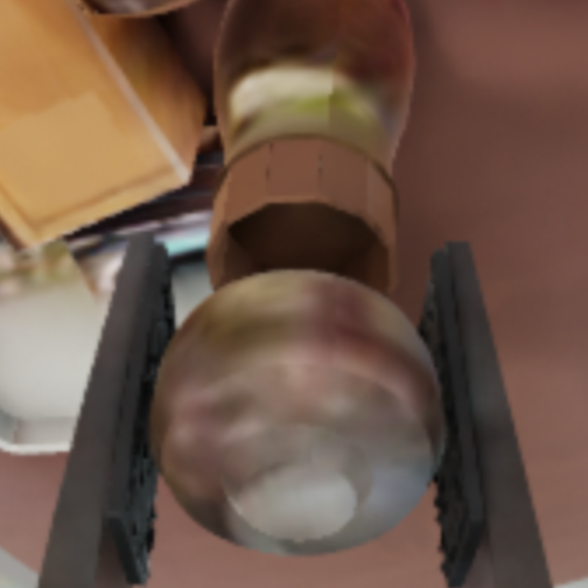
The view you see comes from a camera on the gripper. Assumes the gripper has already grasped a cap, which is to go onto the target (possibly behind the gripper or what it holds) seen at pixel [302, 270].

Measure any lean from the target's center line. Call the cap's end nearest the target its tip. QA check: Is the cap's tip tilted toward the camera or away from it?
The tip is tilted 11° away from the camera.
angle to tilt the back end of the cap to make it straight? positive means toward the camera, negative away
-11°
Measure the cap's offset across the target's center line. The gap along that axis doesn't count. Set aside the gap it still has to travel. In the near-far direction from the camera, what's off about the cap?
It's too near the camera.
